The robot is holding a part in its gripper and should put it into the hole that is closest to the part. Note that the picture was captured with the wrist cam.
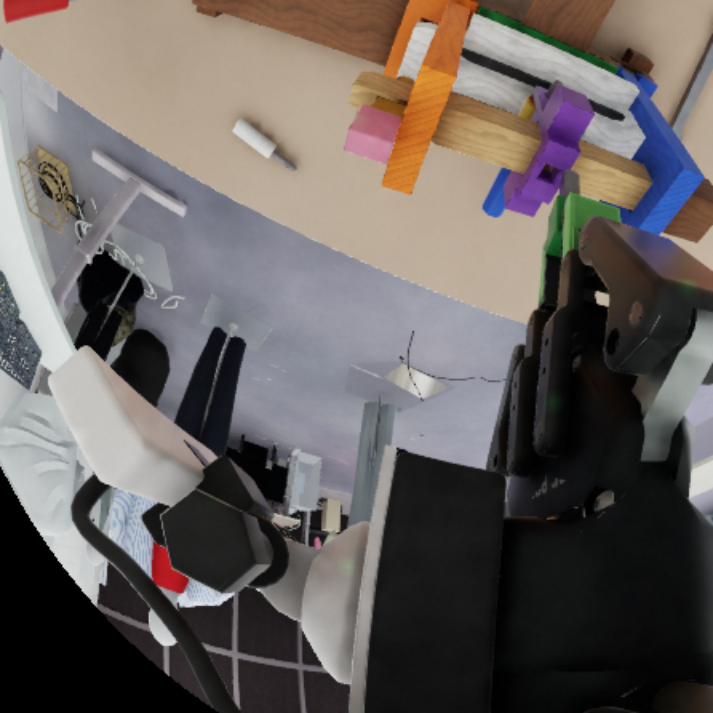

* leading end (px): (569, 173)
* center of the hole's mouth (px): (549, 174)
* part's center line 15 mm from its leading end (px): (569, 191)
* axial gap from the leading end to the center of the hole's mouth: 3.6 mm
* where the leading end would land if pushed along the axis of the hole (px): (568, 169)
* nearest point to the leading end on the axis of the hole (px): (550, 178)

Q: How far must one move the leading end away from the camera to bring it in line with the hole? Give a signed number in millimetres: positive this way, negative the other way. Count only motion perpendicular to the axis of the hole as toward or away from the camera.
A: 0.0

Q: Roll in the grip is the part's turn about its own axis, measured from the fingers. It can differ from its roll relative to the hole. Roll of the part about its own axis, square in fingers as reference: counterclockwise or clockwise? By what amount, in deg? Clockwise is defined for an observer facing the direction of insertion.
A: Can't tell exactly from this view: probably between 1° clockwise and 29° counterclockwise. I'd look again from closer, or from another side.

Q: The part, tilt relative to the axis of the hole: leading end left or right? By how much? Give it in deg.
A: right, 9°

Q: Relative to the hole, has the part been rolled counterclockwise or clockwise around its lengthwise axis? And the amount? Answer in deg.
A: Unclear from this view: somewhere between 6° counterclockwise and 36° counterclockwise. I'd look again from closer, or from another side.

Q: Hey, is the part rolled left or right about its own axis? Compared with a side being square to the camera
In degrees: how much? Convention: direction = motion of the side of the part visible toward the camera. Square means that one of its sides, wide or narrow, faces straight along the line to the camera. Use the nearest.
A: Hard to tell from this view: somewhere between 8° left and 22° right. I'd look again from closer, or from another side.
